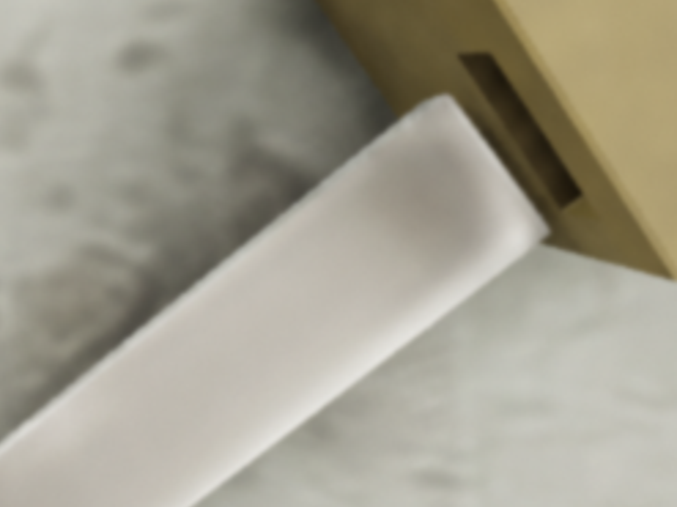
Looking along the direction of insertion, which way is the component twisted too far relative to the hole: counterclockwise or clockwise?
counterclockwise

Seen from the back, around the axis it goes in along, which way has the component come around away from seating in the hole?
Counterclockwise

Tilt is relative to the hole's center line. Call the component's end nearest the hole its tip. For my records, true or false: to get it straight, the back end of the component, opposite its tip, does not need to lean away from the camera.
False

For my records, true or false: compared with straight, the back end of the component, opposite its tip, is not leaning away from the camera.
True

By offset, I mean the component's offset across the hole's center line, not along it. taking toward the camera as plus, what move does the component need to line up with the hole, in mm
+8.0 mm

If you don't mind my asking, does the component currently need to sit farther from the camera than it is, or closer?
closer
